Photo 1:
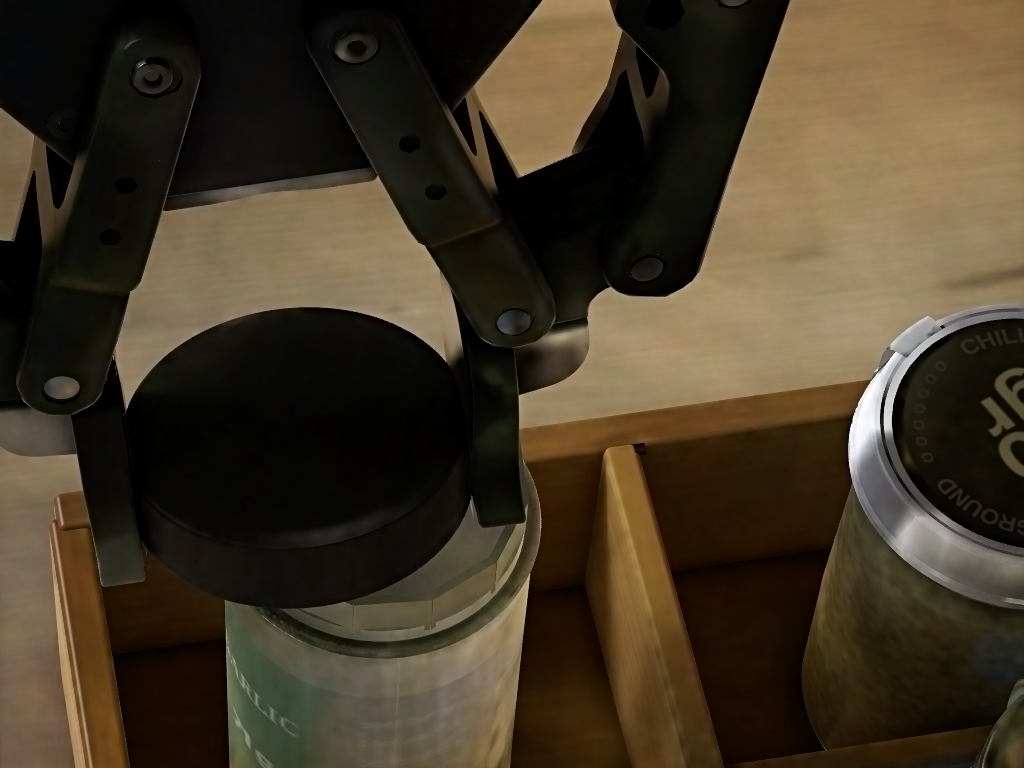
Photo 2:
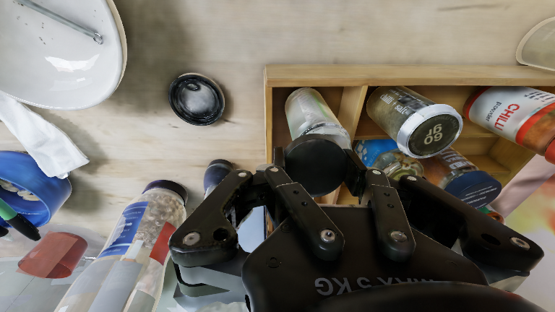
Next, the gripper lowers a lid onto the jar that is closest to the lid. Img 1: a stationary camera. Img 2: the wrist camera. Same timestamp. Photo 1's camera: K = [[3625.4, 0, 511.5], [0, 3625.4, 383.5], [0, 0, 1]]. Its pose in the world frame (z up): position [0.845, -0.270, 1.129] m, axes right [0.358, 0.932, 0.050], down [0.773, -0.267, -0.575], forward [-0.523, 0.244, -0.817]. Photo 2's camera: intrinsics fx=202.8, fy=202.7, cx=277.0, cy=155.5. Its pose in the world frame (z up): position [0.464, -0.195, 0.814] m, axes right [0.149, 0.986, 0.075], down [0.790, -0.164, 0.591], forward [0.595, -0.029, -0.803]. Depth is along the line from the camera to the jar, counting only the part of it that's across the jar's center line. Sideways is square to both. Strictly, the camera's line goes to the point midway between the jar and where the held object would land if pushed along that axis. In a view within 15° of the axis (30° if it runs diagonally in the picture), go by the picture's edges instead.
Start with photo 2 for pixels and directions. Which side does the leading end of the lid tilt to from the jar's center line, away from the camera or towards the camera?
Away
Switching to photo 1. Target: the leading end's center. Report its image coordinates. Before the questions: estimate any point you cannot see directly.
(301, 482)
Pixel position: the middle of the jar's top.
(380, 478)
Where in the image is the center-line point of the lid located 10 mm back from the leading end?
(296, 433)
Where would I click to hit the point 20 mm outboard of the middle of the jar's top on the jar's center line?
(382, 401)
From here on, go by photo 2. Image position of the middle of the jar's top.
(325, 155)
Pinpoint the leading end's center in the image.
(312, 163)
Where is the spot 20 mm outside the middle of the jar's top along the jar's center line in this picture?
(332, 171)
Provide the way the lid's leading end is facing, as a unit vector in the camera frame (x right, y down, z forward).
[-0.03, -0.41, 0.91]
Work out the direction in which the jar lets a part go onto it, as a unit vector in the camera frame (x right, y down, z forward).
[-0.07, -0.59, 0.80]
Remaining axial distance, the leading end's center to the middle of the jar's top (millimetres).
6.0 mm
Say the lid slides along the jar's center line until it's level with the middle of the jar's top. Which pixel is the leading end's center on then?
(310, 158)
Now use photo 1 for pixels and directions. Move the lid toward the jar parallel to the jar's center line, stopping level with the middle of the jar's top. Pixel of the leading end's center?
(301, 504)
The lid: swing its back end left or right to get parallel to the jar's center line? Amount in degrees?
5 deg right
